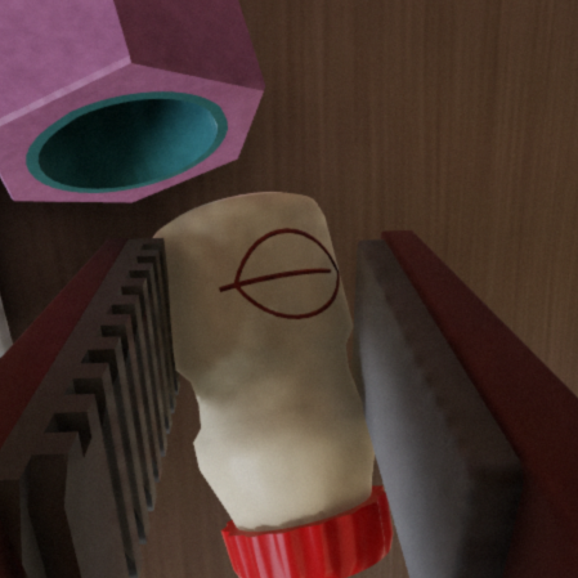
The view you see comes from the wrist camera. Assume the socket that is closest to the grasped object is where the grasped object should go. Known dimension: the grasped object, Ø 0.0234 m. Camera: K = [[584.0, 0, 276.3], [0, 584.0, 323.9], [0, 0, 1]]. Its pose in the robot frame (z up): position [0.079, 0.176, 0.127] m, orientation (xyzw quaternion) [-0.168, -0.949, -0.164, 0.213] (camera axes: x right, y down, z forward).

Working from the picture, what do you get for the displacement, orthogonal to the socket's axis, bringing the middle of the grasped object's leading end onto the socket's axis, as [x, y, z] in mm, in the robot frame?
[9.3, 0.9, -5.1]
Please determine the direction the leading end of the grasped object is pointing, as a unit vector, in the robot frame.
[-0.21, -0.88, -0.43]
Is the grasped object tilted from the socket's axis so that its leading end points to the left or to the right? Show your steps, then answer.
Leading end at [234, 220]
30 mm back along its center line: [288, 445]
If it were straight, that would be at [301, 442]
The difference has a component of 13.4 px to the left
At about 7.92 px/mm, that's 13.4 / 7.92 = 1.7 mm
Its back end leans asin(1.7 / 30) = 3° that way, so its leading end points to the right
Final answer: right
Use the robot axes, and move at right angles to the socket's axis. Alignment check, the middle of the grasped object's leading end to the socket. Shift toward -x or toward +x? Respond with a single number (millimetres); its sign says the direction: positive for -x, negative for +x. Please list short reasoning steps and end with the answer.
Move to the right ≈ -10.4 mm, along [-0.96, 0.02, 0.30]
Move away from the viewer ≈ 2.4 mm, along [-0.25, 0.47, -0.85]
x: -10.4 × -0.96 + 2.4 × -0.25 = 9.4 mm
Final answer: -9.4
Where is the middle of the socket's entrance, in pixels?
[131, 149]
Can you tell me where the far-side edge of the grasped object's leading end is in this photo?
[235, 242]
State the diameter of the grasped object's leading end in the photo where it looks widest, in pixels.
172
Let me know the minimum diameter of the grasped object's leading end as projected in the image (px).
51
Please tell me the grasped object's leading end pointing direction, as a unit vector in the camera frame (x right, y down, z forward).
[-0.24, -0.97, 0.11]
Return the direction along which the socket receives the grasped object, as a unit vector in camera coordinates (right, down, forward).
[-0.29, -0.95, 0.10]
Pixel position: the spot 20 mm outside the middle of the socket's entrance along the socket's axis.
[171, 288]
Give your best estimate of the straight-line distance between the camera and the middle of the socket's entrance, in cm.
8.5 cm
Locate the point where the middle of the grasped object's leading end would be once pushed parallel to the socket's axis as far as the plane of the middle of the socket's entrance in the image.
[204, 121]
